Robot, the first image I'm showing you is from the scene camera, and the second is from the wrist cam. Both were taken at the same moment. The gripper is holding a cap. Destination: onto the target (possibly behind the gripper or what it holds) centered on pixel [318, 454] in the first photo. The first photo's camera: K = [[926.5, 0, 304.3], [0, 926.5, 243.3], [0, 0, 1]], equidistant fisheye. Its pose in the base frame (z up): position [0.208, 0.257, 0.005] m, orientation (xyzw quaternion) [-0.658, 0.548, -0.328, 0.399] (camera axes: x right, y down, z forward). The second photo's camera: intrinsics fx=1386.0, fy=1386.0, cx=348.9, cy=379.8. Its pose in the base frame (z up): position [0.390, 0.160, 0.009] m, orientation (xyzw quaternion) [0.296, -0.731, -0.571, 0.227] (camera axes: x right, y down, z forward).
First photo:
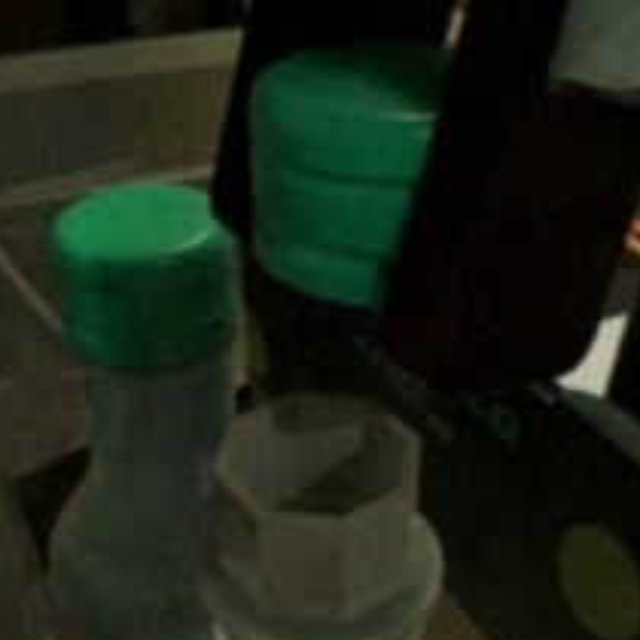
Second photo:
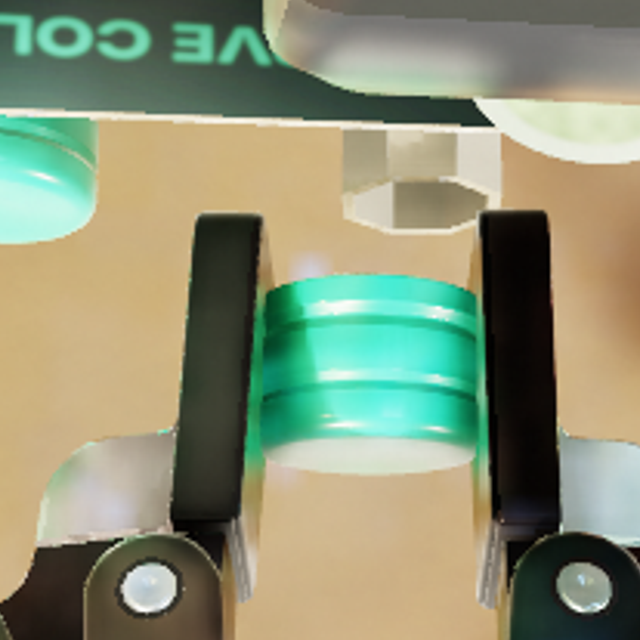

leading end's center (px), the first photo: (386, 240)
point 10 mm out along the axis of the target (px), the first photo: (319, 369)
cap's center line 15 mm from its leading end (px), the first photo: (390, 92)
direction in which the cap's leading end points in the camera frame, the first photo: [0.02, 0.88, 0.47]
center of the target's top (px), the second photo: (421, 206)
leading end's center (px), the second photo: (369, 307)
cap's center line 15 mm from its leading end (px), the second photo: (369, 441)
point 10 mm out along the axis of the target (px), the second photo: (421, 284)
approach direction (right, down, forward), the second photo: [0.01, -0.97, 0.24]
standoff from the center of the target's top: 17 mm
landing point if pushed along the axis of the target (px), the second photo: (370, 166)
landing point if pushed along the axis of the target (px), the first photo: (380, 380)

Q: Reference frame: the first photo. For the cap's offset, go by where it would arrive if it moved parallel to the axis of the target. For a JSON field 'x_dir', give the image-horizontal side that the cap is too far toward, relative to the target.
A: right

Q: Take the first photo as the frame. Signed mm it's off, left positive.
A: -6 mm

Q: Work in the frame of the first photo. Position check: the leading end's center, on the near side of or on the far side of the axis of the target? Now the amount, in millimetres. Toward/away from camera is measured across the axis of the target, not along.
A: far side, 12 mm

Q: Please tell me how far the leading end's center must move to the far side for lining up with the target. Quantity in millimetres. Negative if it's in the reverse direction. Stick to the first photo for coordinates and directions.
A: -12

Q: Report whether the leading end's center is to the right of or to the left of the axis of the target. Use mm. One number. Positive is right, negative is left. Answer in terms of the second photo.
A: -6

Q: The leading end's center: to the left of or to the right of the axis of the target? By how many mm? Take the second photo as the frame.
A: left, 6 mm

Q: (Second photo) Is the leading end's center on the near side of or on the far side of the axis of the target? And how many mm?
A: near side, 12 mm

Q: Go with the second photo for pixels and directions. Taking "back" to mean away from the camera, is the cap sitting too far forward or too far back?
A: too far forward
